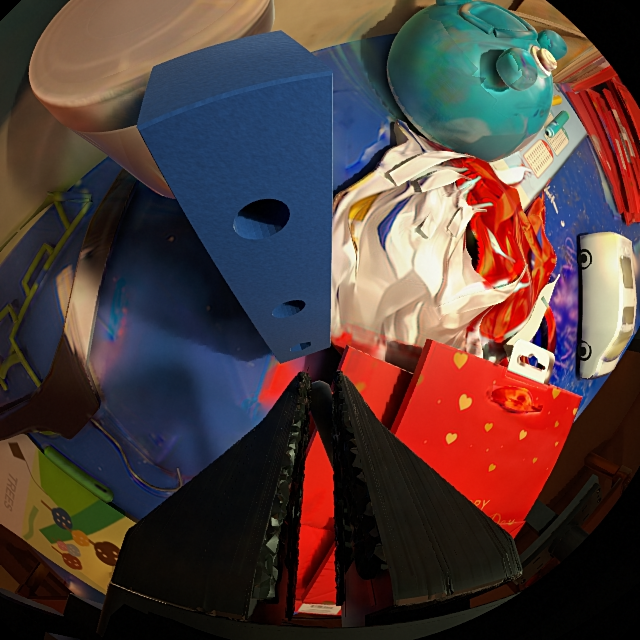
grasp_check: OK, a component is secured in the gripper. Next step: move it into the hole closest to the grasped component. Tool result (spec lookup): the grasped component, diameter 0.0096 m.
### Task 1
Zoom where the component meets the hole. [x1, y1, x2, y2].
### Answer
[220, 260, 410, 450]
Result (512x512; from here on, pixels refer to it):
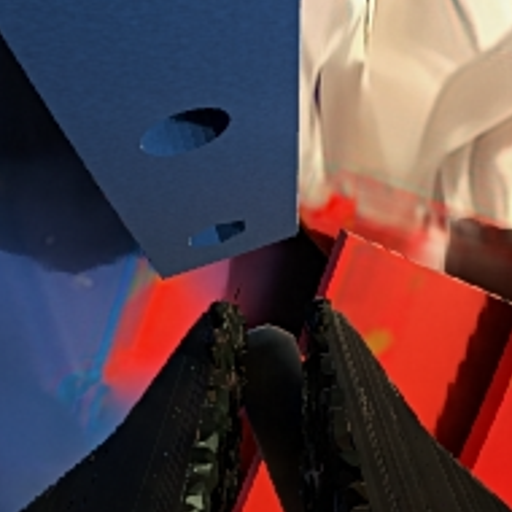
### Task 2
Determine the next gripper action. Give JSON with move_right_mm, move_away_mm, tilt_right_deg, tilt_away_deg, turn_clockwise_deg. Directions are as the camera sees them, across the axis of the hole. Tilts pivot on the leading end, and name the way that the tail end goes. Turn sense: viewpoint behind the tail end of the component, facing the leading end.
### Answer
{"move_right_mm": 0.1, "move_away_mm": -4.3, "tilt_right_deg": -1, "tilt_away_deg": -15, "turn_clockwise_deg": 0}
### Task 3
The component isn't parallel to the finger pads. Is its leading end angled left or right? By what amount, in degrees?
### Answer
22° left
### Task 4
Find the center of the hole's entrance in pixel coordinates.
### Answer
[185, 132]
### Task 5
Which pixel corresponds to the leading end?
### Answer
[253, 330]
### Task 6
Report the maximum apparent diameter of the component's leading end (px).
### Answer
59
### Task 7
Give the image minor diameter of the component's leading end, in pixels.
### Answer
6
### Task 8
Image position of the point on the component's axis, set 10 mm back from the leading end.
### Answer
[278, 400]
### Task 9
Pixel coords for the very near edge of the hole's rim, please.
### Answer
[179, 113]
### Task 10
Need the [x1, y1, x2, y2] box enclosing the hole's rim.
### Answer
[139, 107, 230, 155]
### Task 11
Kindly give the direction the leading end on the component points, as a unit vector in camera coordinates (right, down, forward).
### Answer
[-0.34, -0.94, 0.09]
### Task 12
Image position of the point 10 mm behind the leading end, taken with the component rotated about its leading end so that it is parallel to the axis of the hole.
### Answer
[278, 401]
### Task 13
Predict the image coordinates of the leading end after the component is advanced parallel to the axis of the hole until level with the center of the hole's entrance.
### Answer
[189, 144]
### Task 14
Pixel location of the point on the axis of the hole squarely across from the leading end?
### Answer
[251, 325]
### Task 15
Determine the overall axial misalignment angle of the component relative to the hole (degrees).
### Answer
15
